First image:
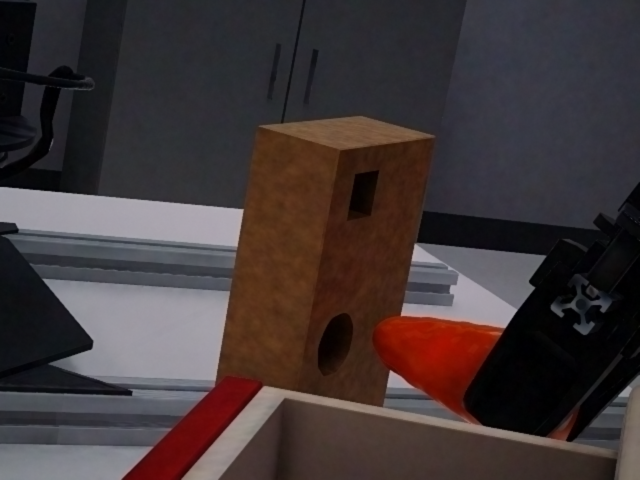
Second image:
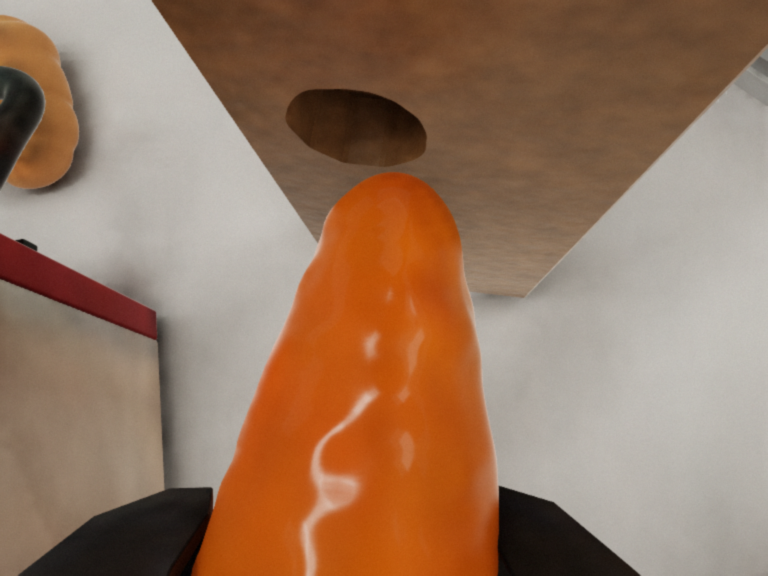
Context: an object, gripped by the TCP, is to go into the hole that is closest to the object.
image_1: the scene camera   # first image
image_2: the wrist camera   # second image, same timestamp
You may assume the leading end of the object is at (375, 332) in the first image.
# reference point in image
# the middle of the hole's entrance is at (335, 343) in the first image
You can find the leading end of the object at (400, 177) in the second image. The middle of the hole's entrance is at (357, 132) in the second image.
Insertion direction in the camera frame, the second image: [0.14, -0.97, 0.21]
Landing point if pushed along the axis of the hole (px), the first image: (351, 324)
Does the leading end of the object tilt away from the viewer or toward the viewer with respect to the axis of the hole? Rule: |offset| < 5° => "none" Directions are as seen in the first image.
none
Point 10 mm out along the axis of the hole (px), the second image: (346, 202)
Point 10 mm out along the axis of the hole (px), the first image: (365, 354)
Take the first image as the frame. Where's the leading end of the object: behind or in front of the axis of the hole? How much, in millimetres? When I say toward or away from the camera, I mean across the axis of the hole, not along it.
Behind, 5.0 mm
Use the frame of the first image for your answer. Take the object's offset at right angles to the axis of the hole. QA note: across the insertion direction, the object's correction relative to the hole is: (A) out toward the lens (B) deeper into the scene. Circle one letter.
A
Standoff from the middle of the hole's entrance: 8.1 mm
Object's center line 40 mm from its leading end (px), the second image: (355, 541)
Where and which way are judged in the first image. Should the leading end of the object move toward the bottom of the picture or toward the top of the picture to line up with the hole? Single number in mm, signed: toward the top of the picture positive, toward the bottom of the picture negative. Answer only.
-6.7
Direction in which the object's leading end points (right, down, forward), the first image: [-0.84, -0.29, 0.46]
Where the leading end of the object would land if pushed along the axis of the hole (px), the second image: (408, 116)
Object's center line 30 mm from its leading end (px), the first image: (469, 367)
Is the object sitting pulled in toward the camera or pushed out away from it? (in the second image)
Pulled in toward the camera, 5.8 mm.
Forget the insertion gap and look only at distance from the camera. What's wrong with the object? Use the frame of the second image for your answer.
Too close to the camera.
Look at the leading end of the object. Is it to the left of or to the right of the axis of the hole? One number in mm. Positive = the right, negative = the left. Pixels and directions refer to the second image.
6.1
